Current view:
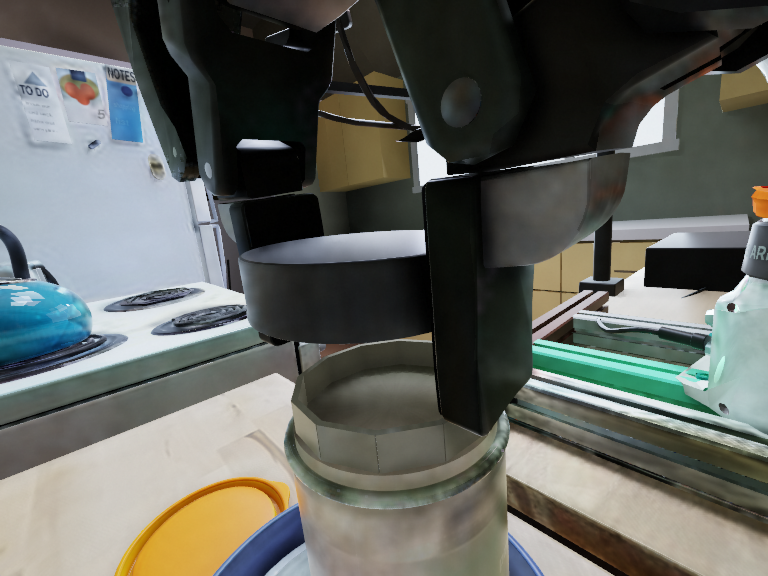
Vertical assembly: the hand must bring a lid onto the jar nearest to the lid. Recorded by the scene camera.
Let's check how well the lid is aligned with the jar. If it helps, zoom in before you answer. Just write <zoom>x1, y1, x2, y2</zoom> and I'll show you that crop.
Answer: <zoom>190, 80, 620, 510</zoom>
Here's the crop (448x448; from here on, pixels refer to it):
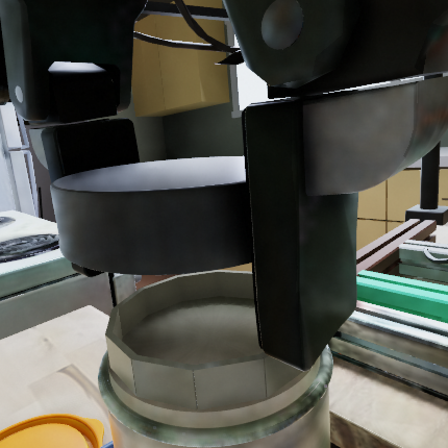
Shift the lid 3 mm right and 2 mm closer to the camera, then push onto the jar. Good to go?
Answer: Not yet. Swing the lid's upper end 3° farther from the camera, pivoting on its leading end. Then make that move, and guide it straight on.
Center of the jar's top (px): [208, 305]
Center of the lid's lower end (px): [185, 227]
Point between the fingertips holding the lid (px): [189, 301]
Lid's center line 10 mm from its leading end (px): [181, 180]
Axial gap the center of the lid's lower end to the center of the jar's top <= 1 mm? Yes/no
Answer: No
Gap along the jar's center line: 17 mm
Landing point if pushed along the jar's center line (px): [194, 303]
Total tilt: 3°
